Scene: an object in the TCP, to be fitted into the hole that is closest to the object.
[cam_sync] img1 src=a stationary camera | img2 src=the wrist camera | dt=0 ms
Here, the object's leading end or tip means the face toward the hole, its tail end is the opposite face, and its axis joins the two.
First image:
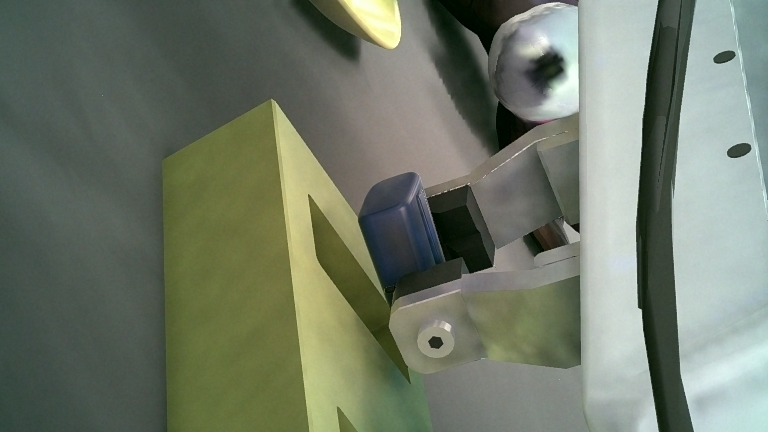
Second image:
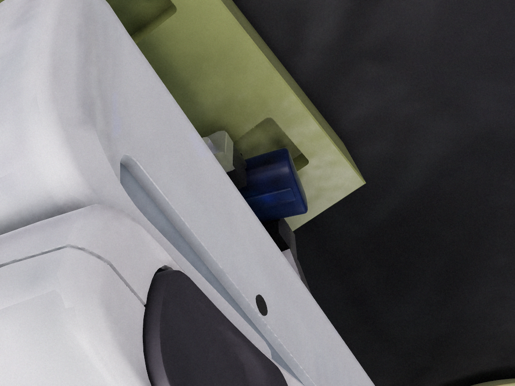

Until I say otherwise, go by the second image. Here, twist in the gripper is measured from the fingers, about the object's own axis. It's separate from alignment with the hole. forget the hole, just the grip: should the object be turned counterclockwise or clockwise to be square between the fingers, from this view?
counterclockwise
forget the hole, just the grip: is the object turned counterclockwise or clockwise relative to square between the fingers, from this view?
clockwise
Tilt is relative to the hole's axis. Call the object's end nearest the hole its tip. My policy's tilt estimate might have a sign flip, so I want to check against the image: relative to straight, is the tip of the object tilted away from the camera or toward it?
The tip is tilted away from the camera.
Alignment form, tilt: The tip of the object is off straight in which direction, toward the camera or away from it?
The tip is off straight by 5° away from the camera.
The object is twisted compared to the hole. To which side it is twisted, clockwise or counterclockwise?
Clockwise
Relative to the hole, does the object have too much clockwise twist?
Yes.
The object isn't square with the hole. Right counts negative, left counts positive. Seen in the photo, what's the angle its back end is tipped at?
13°
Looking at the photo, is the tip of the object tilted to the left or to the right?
To the right.
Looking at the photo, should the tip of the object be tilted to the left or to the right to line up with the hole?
To the left.
